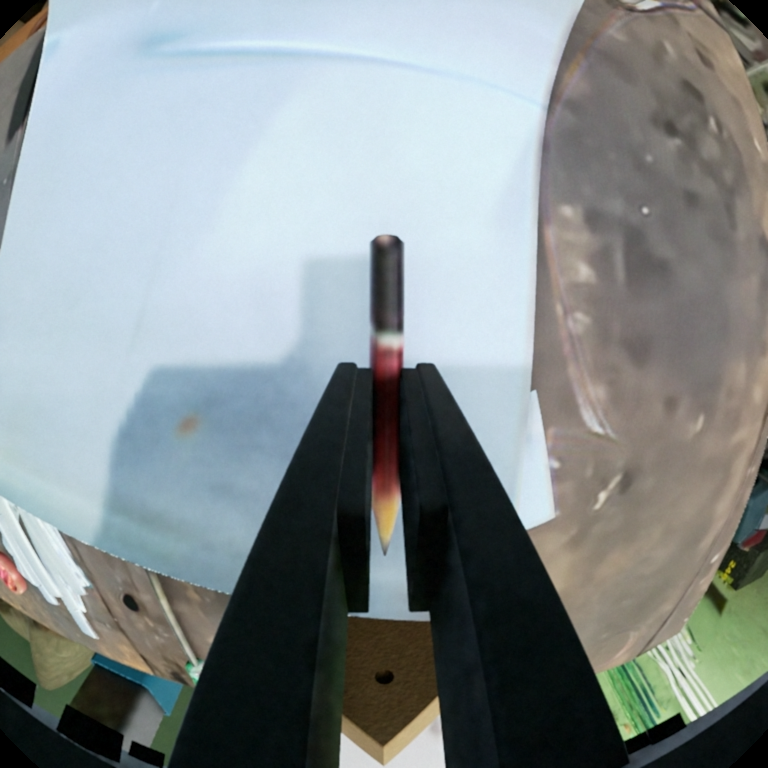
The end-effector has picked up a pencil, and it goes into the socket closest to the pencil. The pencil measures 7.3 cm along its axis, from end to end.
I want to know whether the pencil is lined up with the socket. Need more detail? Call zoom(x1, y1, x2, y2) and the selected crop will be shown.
zoom(260, 410, 560, 710)
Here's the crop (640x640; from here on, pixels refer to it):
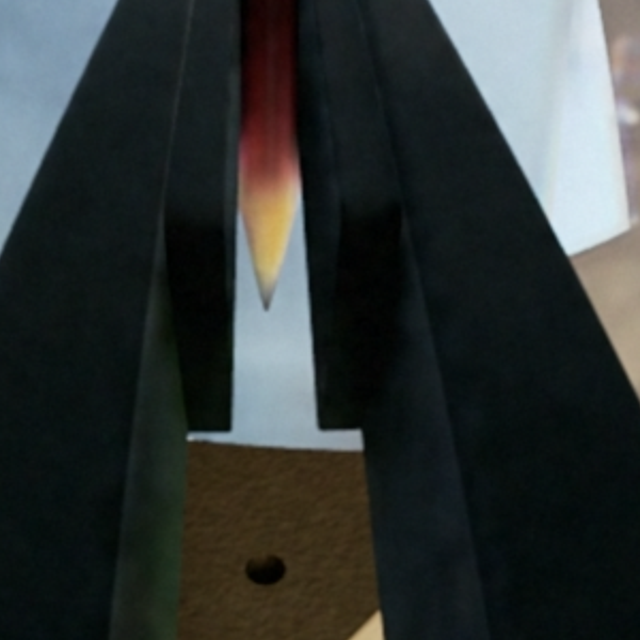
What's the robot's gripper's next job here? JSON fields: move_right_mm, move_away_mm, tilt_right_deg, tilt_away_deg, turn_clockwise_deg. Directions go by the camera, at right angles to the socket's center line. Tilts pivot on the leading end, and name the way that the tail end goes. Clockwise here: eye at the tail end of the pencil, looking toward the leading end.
{"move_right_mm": -0.3, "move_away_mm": 1.6, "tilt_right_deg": -1, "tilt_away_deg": -6, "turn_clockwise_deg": 0}
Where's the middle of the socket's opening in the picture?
(265, 569)
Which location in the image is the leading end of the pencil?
(266, 310)
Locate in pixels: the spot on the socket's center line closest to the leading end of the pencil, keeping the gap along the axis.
(263, 301)
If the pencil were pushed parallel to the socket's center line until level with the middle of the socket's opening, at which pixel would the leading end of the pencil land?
(267, 576)
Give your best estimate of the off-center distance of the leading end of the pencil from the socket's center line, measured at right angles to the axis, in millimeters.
1.6 mm
